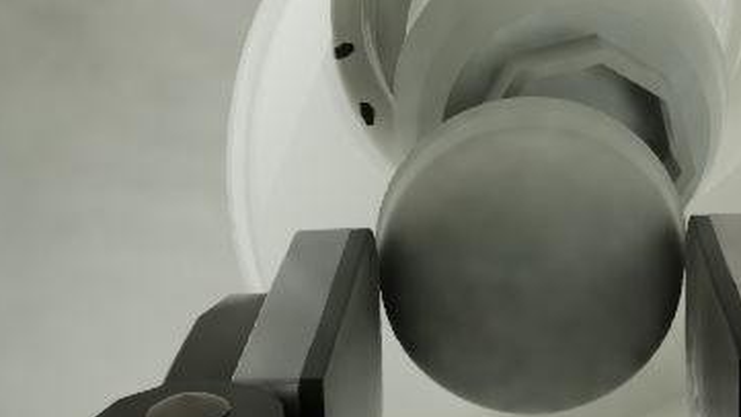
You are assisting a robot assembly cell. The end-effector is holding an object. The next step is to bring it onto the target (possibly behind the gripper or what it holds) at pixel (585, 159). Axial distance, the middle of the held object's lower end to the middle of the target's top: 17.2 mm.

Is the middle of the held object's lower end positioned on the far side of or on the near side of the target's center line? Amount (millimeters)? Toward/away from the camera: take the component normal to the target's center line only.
1 mm to the far side
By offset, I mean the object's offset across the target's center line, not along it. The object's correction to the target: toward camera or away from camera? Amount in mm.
Toward camera, 1 mm.
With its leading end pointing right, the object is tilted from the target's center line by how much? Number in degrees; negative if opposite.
4
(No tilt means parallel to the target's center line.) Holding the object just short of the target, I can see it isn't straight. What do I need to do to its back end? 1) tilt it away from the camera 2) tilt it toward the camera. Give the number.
1
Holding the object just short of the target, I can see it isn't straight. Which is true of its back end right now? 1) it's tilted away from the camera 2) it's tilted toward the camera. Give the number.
2
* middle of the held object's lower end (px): [531, 247]
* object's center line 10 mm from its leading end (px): [531, 284]
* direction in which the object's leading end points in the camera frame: [-0.05, -0.26, 0.96]
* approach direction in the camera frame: [-0.14, -0.27, 0.95]
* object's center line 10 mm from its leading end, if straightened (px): [541, 285]
